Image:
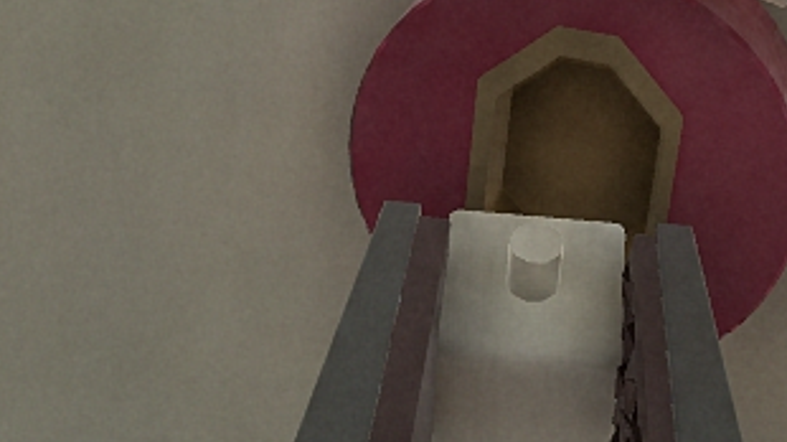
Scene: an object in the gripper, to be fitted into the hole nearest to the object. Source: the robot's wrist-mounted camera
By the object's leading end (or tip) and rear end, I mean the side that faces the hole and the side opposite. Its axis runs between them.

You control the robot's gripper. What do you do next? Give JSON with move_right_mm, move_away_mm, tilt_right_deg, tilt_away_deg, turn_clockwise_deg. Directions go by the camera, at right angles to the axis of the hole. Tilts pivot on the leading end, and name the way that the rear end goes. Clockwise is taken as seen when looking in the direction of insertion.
{"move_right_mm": -0.1, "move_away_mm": 0.2, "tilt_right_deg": -14, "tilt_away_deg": -16, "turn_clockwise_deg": 0}

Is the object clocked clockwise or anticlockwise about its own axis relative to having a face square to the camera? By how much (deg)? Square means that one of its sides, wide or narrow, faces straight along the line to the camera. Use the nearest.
clockwise, 1°

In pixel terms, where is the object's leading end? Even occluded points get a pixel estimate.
[532, 268]

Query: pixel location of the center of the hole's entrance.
[569, 179]

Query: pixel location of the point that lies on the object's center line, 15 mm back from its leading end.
[523, 392]

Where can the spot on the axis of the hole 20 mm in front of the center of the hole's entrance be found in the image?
[532, 268]

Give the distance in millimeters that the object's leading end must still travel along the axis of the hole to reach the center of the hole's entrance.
20 mm

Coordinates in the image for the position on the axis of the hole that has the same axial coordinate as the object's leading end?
[531, 269]

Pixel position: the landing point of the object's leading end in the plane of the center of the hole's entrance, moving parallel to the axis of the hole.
[570, 178]

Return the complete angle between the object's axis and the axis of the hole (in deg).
21°
